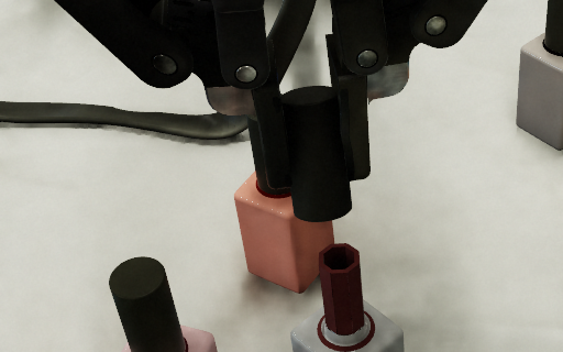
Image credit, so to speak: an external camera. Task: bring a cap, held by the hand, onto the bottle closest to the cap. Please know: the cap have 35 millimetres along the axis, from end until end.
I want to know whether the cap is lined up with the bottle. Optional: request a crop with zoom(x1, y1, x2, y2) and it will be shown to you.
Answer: zoom(160, 40, 460, 340)
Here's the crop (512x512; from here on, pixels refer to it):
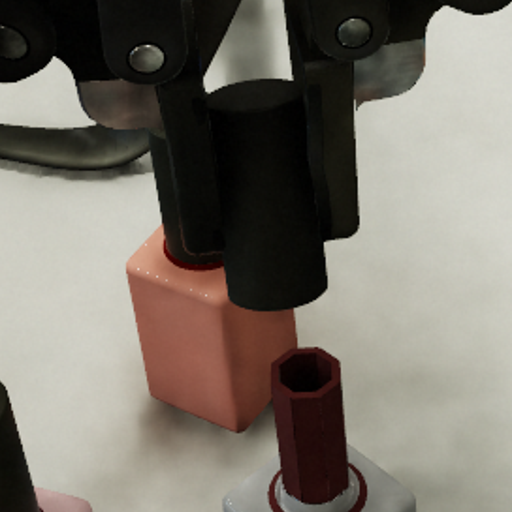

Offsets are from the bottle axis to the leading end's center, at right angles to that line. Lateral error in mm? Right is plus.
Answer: -3 mm

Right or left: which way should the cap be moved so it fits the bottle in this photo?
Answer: right

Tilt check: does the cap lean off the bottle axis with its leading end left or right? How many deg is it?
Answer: right, 0.6°

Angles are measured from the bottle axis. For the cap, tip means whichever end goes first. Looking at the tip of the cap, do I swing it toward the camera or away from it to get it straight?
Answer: Away

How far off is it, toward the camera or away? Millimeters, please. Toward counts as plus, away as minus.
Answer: -4 mm

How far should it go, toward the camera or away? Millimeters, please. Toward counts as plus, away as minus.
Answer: +4 mm
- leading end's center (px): [278, 290]
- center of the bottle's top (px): [305, 372]
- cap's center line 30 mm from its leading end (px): [257, 121]
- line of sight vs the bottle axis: 43.4°
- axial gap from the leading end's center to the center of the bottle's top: 17 mm
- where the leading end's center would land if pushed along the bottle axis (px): [285, 359]
